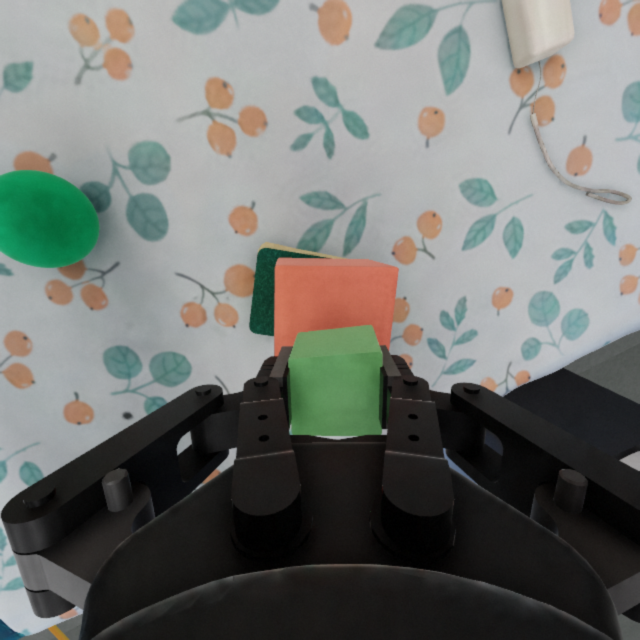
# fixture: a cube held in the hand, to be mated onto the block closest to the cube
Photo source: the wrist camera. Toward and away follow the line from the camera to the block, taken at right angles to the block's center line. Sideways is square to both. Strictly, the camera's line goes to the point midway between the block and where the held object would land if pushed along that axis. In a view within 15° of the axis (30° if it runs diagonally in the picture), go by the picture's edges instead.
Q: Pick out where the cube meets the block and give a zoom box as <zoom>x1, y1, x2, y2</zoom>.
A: <zoom>200, 160, 510, 470</zoom>
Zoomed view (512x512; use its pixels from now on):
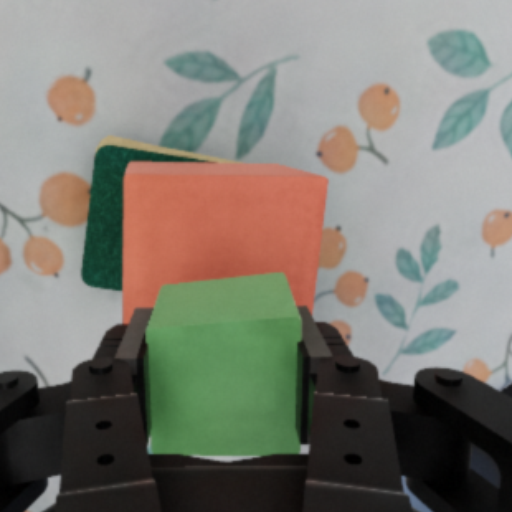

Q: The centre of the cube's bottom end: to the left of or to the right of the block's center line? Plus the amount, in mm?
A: 7.4 mm left

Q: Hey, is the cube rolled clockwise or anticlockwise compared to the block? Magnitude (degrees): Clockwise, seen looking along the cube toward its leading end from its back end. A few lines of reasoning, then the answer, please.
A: Across its leading end, its midline runs from [162, 332] to [284, 331]
Matched to the block, that would run from [162, 329] to [284, 334]
So it's rolled about 3° anticlockwise
Answer: 3° anticlockwise

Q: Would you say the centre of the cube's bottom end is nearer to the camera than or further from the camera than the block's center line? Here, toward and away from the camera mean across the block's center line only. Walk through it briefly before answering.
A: Leading end at [223, 331], block at [223, 277]
Gap along the axis ≈ 25.0 mm
Pushed straight on, it lands at [212, 305]
Its miss has a component of 21.5 px further from the camera
Scale that way ≈ 2.7 px/mm
Offset = 21.5 / 2.7 = 8.0 mm
Answer: Further

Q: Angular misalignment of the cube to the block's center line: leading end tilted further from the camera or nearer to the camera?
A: Further

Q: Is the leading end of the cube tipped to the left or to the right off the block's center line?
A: Right
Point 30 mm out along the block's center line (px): [237, 304]
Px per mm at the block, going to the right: 2.9
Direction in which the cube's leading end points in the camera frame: [0.02, -0.23, 0.97]
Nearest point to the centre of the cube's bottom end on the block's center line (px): [234, 299]
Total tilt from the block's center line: 7°
